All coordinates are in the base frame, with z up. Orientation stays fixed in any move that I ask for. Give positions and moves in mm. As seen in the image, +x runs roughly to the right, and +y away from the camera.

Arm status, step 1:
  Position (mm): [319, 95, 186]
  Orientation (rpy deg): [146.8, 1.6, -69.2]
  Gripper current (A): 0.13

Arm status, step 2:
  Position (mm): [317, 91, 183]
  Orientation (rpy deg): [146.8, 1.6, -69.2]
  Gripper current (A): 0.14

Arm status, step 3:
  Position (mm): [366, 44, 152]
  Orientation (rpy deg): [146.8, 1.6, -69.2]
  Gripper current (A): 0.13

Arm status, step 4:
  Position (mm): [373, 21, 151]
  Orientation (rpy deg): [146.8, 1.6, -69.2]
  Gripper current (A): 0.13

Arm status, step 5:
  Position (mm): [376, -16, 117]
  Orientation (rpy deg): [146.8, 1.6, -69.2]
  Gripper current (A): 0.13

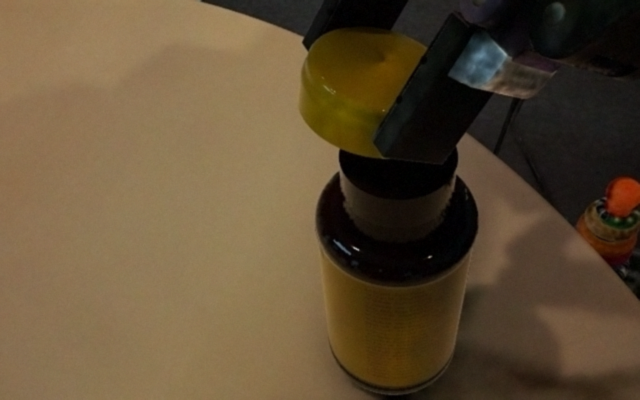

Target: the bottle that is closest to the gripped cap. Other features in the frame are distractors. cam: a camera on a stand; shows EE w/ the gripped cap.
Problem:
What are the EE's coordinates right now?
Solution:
[376, -16, 117]
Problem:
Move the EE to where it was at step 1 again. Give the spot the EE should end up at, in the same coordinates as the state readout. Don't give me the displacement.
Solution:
[319, 95, 186]
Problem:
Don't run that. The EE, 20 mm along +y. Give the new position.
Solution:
[376, 4, 117]
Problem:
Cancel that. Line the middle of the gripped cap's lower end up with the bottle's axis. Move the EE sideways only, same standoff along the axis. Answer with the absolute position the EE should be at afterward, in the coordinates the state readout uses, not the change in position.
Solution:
[383, -27, 117]
